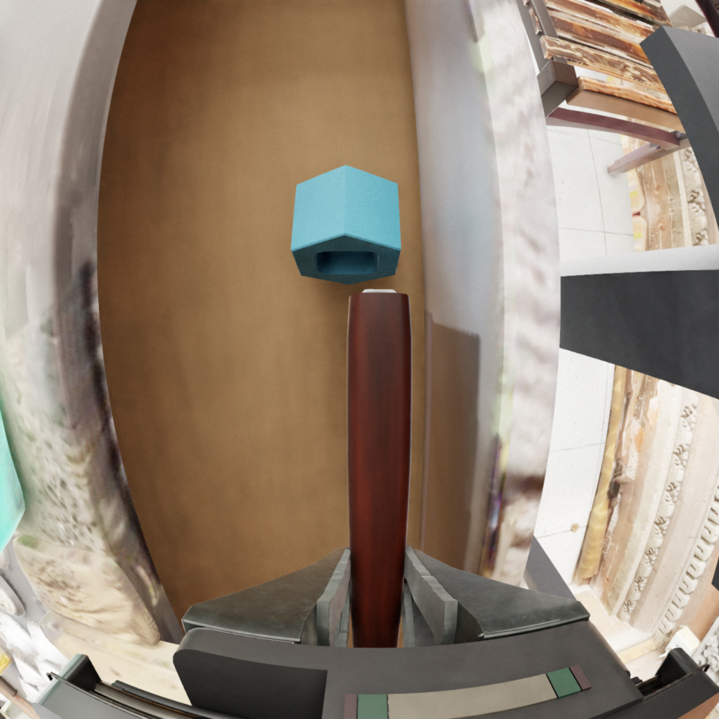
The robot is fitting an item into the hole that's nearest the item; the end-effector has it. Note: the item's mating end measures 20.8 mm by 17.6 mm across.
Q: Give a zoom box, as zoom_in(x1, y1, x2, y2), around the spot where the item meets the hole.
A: zoom_in(220, 180, 560, 520)
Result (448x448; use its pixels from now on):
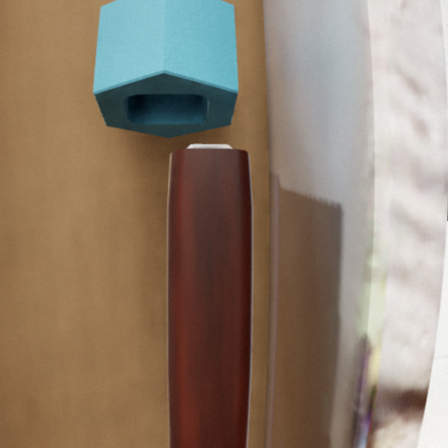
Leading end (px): (209, 149)
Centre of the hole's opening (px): (166, 110)
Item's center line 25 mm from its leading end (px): (209, 243)
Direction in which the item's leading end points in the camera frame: [0.01, -0.98, 0.18]
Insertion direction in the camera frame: [0.00, -0.98, 0.17]
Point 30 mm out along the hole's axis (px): (165, 211)
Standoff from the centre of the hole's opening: 14.8 mm
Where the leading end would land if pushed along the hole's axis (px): (208, 99)
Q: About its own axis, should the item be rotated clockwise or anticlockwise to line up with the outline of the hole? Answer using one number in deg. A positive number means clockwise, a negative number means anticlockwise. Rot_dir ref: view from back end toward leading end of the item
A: 1
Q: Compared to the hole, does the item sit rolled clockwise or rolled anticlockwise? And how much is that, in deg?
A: 1° anticlockwise
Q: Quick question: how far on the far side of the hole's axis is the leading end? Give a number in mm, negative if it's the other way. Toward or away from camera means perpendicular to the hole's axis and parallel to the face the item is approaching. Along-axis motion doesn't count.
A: -7.3
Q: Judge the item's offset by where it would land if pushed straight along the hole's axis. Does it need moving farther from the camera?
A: Yes.
